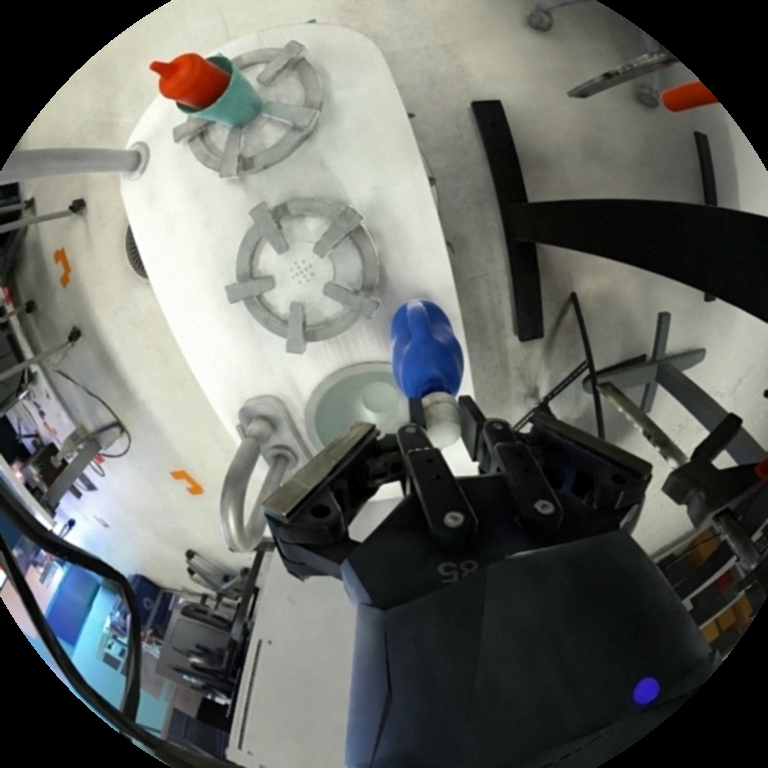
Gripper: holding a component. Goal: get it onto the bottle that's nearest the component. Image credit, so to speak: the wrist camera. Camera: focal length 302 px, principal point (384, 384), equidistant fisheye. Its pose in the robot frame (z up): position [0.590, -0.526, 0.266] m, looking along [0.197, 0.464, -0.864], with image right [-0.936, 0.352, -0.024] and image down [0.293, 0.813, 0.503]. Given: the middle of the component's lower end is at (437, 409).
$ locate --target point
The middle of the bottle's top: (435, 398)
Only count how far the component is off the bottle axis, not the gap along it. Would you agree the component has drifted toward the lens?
No
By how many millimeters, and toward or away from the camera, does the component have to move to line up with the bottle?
2 mm toward the camera.
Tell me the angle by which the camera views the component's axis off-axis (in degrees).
35.9°
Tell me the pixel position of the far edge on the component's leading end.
(441, 425)
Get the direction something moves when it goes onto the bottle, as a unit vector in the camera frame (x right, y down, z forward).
[0.02, -0.50, 0.86]
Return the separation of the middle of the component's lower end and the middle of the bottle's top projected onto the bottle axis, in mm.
8 mm
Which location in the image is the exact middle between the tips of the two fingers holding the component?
(438, 411)
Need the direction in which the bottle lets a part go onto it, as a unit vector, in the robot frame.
[0.00, 0.00, -1.00]
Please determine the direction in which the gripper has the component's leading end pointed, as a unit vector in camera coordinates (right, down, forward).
[0.01, -0.50, 0.87]
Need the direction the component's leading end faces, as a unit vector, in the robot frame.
[0.01, 0.00, -1.00]
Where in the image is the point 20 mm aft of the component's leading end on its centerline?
(442, 430)
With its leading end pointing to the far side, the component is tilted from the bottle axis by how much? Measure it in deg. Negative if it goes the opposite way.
0.0
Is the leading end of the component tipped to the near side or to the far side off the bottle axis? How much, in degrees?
0.0°
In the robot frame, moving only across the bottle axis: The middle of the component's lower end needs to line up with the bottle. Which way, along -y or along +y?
-y
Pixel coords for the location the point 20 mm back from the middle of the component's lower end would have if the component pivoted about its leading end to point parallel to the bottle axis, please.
(442, 430)
